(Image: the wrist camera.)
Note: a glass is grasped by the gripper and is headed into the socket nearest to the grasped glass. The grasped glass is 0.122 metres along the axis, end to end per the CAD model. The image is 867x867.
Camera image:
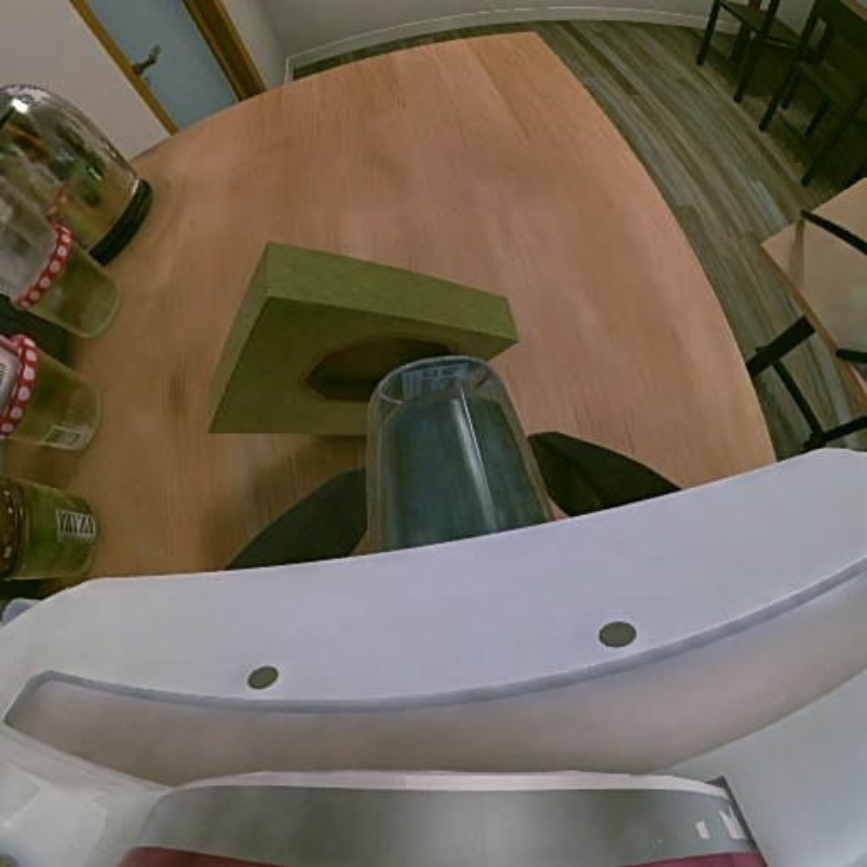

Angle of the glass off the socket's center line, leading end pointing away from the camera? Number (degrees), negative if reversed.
0
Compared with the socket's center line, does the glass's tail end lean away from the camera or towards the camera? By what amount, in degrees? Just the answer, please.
0°
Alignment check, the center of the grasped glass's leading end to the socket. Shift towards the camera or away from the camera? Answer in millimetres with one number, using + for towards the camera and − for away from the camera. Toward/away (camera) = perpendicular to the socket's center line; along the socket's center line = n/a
9.5
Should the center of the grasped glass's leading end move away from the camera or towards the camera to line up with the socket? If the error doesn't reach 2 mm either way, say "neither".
towards
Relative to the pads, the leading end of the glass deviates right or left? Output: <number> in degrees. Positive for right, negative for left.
-1
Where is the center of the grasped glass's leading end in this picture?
[432, 380]
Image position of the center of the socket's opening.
[381, 374]
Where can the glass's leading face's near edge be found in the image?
[432, 356]
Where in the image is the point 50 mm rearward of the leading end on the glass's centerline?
[457, 500]
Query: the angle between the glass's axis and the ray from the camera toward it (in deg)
69°
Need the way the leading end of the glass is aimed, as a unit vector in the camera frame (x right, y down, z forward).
[-0.19, -0.95, 0.25]
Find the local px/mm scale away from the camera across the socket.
1.0
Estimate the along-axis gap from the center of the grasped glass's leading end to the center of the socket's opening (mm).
2.6 mm
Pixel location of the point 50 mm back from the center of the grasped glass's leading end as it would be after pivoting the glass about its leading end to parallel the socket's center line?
[456, 500]
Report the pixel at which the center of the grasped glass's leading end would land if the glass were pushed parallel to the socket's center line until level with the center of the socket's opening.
[431, 374]
